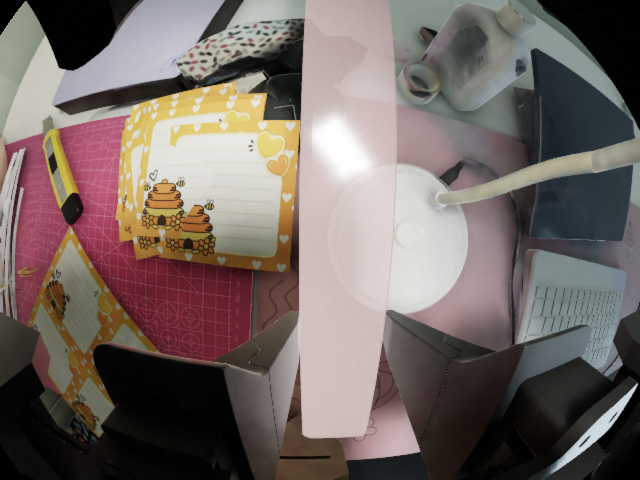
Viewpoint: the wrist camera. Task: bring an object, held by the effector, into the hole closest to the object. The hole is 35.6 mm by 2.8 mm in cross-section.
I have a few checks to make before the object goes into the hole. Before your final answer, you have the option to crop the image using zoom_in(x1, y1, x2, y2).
zoom_in(160, 150, 490, 480)
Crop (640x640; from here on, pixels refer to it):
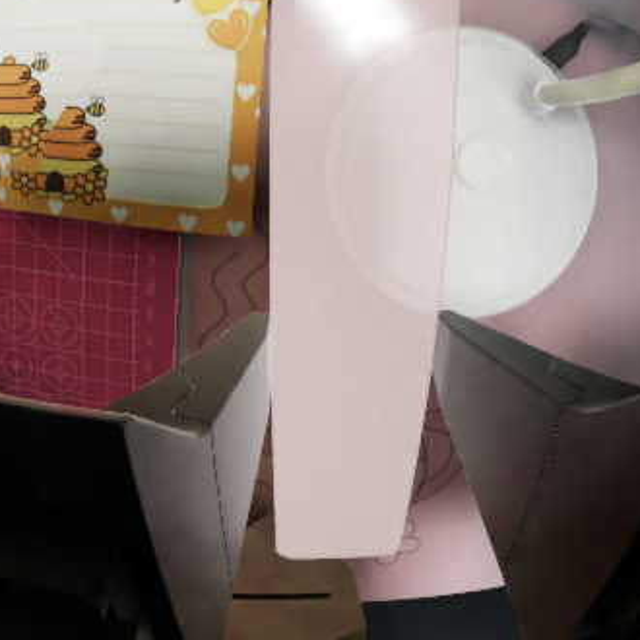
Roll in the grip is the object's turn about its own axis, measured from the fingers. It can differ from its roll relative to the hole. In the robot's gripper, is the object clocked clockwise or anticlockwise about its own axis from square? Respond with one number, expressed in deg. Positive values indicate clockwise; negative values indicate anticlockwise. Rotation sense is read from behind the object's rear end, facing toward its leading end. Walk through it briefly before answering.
Across its leading end, its midline runs from (278, 556) to (396, 552)
Square in the fingers, that would run from (278, 555) to (396, 552)
So it's rolled about 0°
So: 0
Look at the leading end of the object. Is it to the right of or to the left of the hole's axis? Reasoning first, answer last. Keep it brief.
Leading end at (337, 555), hole at (275, 596)
Gap along the axis ≈ 26.4 mm
Pushed straight in, it lands at (334, 611)
Its miss has a component of 59.9 px to the right
Scale that way ≈ 3.2 px/mm
Offset = 59.9 / 3.2 = 18.7 mm
So: right
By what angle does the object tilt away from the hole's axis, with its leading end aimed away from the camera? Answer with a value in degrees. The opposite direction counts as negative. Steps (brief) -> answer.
If it were straight, the object would be seen about 48° from end-on
It's seen about 36° from end-on
Its rear end leans 48 - 36 = 12° nearer to the camera, so its leading end points further from the camera
So: +12
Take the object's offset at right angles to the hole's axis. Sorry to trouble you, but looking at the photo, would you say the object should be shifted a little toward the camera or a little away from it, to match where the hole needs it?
away
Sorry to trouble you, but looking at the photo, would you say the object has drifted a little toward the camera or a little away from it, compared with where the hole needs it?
toward
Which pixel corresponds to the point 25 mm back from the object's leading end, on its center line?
(342, 502)
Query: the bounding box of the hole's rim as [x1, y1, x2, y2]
[219, 592, 330, 599]
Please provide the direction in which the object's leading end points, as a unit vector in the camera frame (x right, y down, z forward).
[-0.02, 0.98, 0.19]
